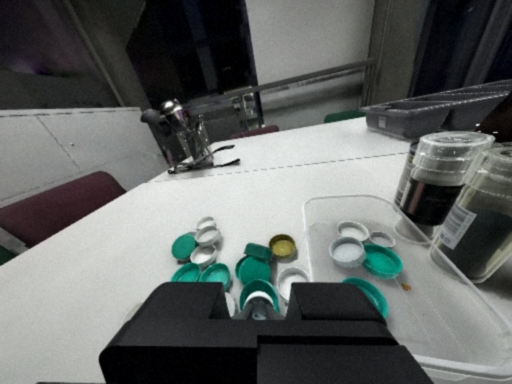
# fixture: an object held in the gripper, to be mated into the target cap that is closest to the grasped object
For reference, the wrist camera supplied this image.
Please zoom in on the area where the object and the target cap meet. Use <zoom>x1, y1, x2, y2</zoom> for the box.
<zoom>210, 260, 310, 360</zoom>
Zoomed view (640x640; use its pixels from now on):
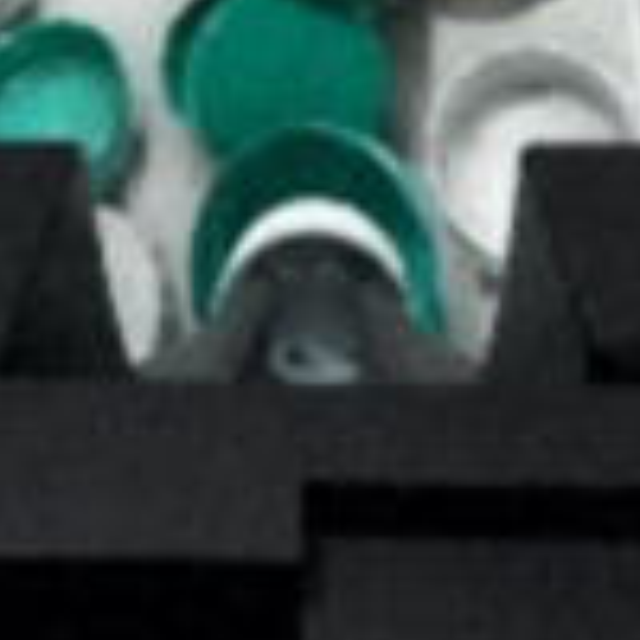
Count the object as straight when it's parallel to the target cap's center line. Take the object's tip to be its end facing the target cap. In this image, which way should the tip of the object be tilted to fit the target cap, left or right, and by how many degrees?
Right, 12.9 degrees
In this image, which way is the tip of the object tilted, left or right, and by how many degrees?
Left, 12.9 degrees
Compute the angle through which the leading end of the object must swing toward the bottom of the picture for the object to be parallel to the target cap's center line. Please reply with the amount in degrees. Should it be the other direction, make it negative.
16.6
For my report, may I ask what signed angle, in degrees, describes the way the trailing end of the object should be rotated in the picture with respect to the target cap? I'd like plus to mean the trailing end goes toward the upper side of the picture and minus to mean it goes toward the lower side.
+16.6°
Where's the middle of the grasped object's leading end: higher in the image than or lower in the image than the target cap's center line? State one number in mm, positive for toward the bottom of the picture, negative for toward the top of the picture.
-2
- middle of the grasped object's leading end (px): [316, 292]
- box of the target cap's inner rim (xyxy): [193, 131, 427, 433]
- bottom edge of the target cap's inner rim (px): [307, 432]
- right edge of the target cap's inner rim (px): [430, 285]
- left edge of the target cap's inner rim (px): [191, 264]
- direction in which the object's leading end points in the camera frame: [0.05, 0.11, 0.99]
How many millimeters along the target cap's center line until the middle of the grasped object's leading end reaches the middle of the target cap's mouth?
Hard to tell from this far: roughly 3 to 23 mm. A closer look would settle it.
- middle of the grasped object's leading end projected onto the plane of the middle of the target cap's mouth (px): [342, 262]
